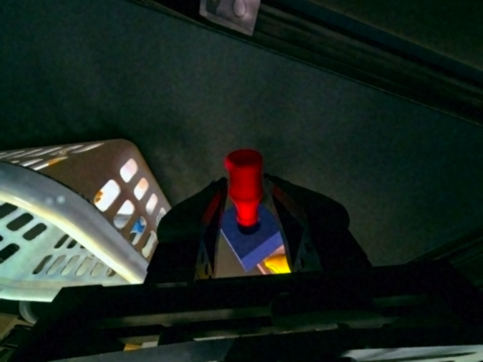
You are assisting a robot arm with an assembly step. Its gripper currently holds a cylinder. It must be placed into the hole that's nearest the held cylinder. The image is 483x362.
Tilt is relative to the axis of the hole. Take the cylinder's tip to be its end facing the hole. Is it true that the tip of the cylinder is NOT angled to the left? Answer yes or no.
no

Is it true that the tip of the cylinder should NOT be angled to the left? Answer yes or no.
yes

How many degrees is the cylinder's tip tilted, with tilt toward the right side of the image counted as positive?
-11°
